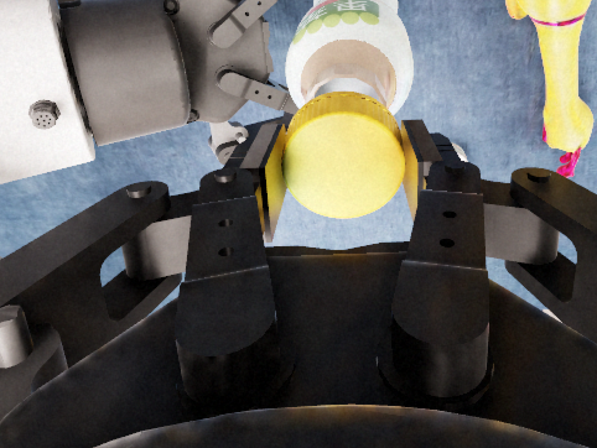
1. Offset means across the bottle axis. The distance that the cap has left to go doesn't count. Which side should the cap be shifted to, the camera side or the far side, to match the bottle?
The far side, 3 mm.
